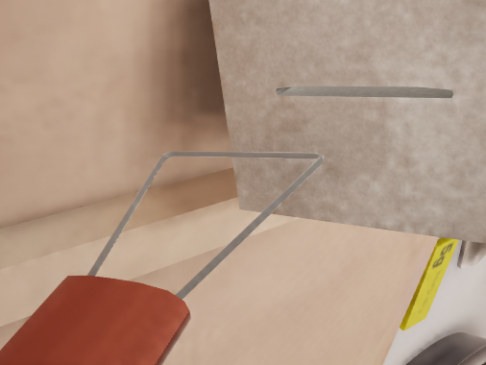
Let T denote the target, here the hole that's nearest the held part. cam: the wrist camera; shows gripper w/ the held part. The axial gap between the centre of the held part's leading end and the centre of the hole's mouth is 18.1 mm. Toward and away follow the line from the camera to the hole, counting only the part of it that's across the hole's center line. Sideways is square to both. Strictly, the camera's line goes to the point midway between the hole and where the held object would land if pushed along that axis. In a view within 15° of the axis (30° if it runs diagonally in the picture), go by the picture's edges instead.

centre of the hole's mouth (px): [357, 91]
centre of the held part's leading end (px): [241, 152]
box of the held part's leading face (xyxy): [168, 150, 324, 156]
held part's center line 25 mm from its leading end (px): [190, 219]
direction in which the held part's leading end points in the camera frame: [0.42, -0.51, 0.75]
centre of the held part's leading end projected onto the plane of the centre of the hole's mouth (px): [278, 127]
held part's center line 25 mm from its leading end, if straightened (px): [176, 196]
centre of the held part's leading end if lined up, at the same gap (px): [325, 115]
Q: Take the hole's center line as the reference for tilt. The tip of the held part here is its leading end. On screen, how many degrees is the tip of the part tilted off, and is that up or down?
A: 12°, up
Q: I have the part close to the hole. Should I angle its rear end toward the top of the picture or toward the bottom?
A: Top
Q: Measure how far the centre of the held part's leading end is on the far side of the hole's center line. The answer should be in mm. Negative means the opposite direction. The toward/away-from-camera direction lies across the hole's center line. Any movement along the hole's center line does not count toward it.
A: +23.7
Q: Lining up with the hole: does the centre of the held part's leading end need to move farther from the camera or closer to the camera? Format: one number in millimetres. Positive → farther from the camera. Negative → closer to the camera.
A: -23.7
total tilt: 12°
